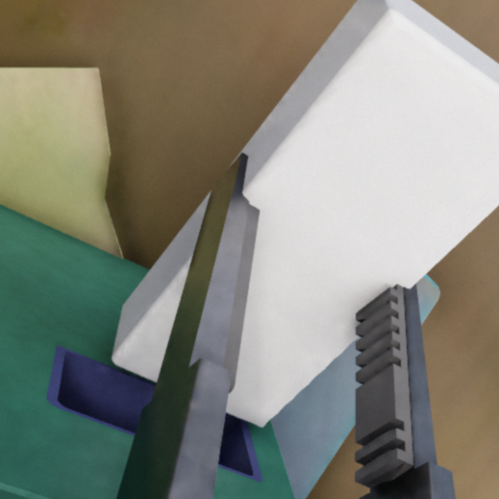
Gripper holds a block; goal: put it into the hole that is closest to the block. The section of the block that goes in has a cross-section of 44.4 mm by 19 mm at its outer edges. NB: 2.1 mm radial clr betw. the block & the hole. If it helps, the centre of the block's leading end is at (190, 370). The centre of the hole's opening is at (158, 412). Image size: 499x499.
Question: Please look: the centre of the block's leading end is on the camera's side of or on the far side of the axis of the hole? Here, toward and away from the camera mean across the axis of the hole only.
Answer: far side

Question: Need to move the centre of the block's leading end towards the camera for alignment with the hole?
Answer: yes

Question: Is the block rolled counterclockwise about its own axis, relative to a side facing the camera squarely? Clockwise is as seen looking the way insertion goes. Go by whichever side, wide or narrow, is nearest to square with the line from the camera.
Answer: yes

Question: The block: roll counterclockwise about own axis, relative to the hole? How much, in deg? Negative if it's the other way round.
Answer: 1

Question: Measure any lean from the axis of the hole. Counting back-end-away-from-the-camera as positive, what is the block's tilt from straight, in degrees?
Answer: -18 degrees

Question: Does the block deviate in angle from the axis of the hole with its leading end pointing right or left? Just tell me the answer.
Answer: left

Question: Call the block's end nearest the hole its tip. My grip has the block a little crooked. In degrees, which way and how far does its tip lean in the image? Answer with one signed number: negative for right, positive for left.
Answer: 9°

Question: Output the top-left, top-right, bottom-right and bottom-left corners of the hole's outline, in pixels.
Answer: (65, 350), (239, 419), (254, 477), (56, 404)

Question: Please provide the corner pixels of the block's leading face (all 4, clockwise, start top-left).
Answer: (119, 310), (261, 373), (261, 430), (107, 366)

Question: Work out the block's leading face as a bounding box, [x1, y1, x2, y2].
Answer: [107, 310, 261, 430]

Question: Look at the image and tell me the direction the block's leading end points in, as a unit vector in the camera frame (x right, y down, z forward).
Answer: [-0.58, 0.68, 0.44]

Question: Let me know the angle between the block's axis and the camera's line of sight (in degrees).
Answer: 49

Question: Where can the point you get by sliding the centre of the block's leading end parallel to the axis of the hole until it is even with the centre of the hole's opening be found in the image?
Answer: (180, 388)

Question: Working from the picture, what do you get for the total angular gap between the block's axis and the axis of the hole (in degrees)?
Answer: 20
